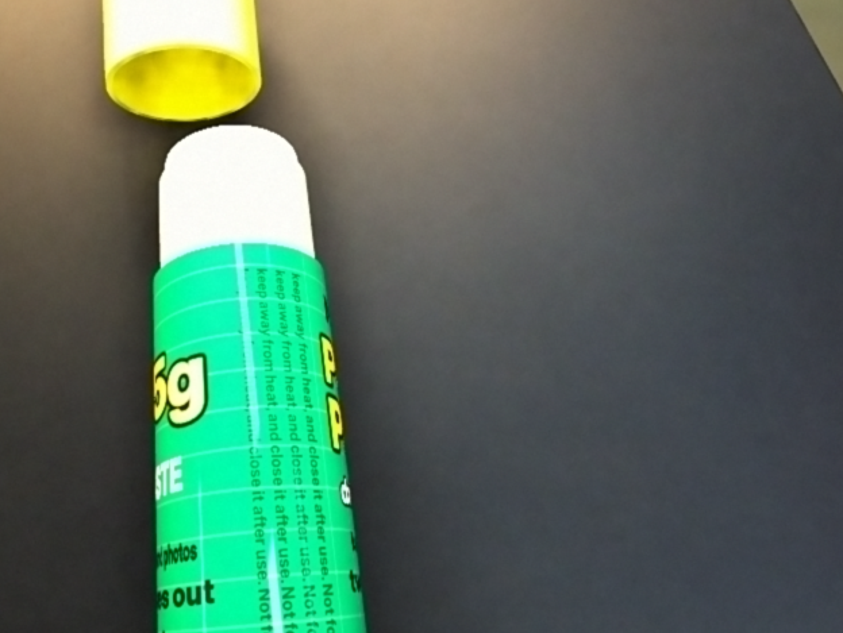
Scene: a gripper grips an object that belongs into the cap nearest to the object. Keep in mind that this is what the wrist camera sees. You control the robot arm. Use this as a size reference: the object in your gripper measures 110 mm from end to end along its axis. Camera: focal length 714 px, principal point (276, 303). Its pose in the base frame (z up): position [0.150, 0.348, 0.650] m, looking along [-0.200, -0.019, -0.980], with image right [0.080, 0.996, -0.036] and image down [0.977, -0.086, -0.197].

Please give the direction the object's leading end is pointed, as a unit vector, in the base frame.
[-0.98, -0.01, -0.21]
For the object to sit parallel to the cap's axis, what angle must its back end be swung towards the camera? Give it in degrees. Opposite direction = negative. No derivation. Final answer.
-11.9
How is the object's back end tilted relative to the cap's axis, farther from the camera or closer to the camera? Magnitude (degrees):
Closer, 11.9°
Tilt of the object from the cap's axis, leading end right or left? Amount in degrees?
Right, 0.7°
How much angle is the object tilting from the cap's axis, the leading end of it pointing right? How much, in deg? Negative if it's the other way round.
0.7
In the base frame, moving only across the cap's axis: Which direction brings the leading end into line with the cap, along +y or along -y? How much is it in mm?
-y, 8 mm
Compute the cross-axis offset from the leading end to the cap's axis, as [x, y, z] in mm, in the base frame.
[0.0, -8.3, -2.0]
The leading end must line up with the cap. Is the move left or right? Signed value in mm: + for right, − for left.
-8
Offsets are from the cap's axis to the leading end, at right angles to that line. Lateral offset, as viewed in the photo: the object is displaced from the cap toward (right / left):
Right
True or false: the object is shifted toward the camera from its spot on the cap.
True
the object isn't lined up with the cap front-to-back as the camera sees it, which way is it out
forward, toward the camera
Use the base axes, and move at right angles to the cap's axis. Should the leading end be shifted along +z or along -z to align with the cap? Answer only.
-z
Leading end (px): (231, 164)
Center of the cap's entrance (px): (184, 87)
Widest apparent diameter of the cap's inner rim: 142 px
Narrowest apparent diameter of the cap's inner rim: 70 px
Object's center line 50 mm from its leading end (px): (248, 425)
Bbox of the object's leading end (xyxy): [165, 123, 297, 199]
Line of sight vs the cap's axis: 61.3°
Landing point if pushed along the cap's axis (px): (225, 78)
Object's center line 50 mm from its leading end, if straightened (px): (251, 434)
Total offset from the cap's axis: 8 mm
